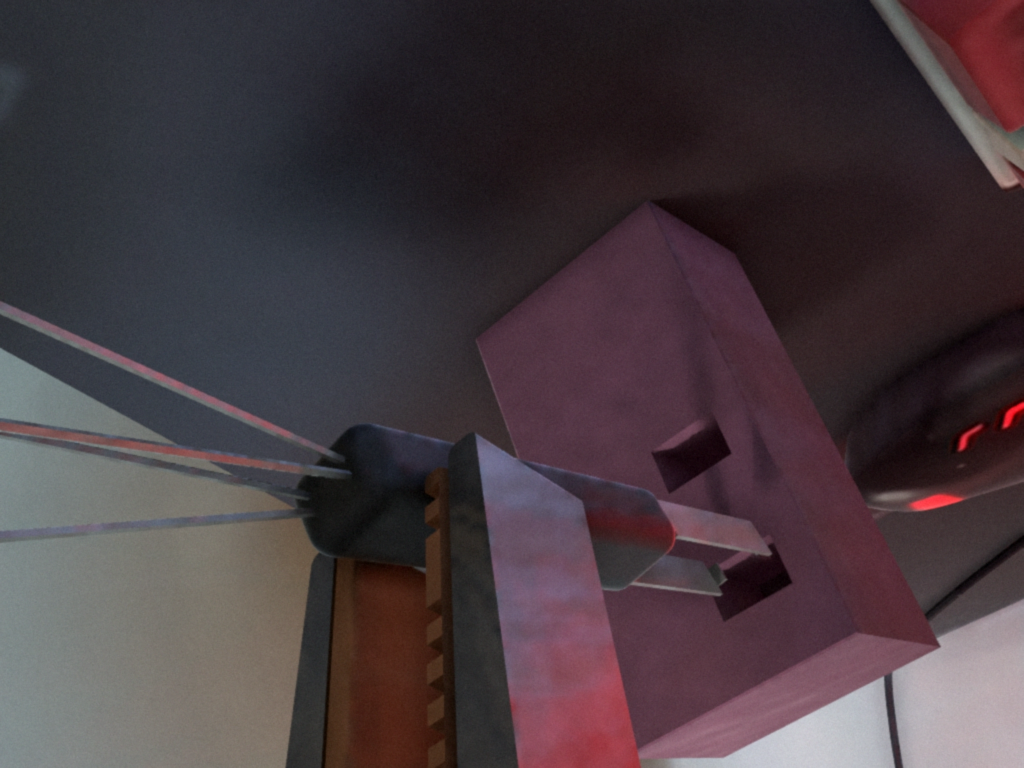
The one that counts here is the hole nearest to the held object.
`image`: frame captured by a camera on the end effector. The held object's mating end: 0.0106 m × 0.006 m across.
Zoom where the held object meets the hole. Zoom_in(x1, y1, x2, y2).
zoom_in(550, 400, 860, 710)
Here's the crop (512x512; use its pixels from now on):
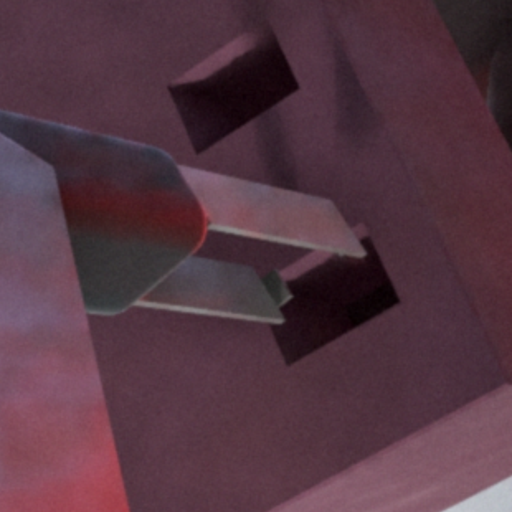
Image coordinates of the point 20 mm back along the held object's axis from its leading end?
(190, 241)
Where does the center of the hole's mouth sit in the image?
(324, 294)
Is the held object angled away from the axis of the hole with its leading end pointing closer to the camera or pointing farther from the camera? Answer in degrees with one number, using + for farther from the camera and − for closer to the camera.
1
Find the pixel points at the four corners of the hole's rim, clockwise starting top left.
(253, 287), (362, 221), (400, 302), (287, 367)
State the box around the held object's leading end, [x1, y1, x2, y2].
[250, 200, 369, 324]
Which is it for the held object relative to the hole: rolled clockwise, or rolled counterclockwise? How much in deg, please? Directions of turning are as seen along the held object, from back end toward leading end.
8° counterclockwise
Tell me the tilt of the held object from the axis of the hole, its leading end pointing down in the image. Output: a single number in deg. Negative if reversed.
-2
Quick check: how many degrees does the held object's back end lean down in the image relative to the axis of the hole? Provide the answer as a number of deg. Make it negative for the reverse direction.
2
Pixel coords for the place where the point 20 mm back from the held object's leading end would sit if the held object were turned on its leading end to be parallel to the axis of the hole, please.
(188, 234)
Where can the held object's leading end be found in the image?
(308, 262)
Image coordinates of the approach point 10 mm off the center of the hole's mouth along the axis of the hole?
(269, 282)
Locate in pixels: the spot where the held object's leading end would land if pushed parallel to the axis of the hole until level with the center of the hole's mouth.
(332, 268)
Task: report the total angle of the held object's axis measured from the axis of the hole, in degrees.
2
